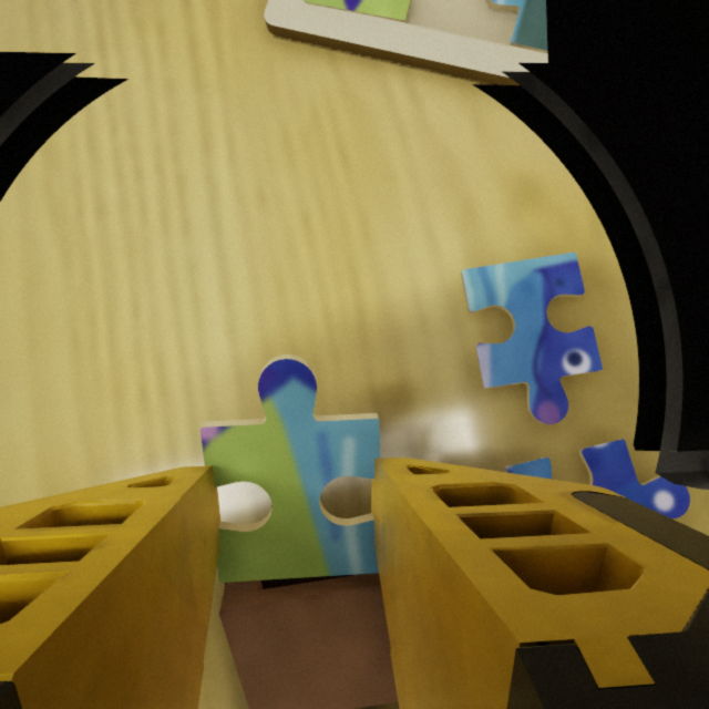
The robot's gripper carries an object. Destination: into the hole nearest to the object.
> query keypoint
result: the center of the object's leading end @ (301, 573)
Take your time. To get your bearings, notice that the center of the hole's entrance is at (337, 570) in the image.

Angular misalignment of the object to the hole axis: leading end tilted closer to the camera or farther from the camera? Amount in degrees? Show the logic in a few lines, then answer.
If it were straight, the object would be seen about 48° from end-on
It's seen about 51° from end-on
Its rear end leans 51 - 48 = 3° farther from the camera, so its leading end points closer to the camera
So: 3 deg closer

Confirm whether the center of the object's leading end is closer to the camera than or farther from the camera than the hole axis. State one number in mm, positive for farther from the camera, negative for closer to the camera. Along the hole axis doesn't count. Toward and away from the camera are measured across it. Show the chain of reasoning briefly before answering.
Leading end at (301, 573), hole at (337, 570)
Gap along the axis ≈ 5.0 mm
Pushed straight in, it lands at (306, 595)
Its miss has a component of 15.9 px closer to the camera
Scale that way ≈ 4.02 px/mm
Offset = 15.9 / 4.02 = 4.0 mm
So: -4.0

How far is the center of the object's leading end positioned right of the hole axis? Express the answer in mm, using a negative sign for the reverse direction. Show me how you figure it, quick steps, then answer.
Leading end at (301, 573), hole at (337, 570)
Gap along the axis ≈ 5.0 mm
Pushed straight in, it lands at (306, 595)
Its miss has a component of 35.9 px left
Scale that way ≈ 5.61 px/mm
Offset = 35.9 / 5.61 = 6.4 mm
So: -6.4

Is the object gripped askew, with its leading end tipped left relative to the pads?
No

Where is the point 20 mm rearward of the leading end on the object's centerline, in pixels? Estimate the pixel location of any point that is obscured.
(294, 471)

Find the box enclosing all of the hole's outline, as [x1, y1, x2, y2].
[257, 551, 418, 590]

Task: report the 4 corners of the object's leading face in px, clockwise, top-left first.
(221, 574), (380, 565), (382, 572), (219, 582)

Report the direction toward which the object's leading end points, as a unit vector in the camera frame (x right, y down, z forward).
[0.03, 0.95, 0.33]
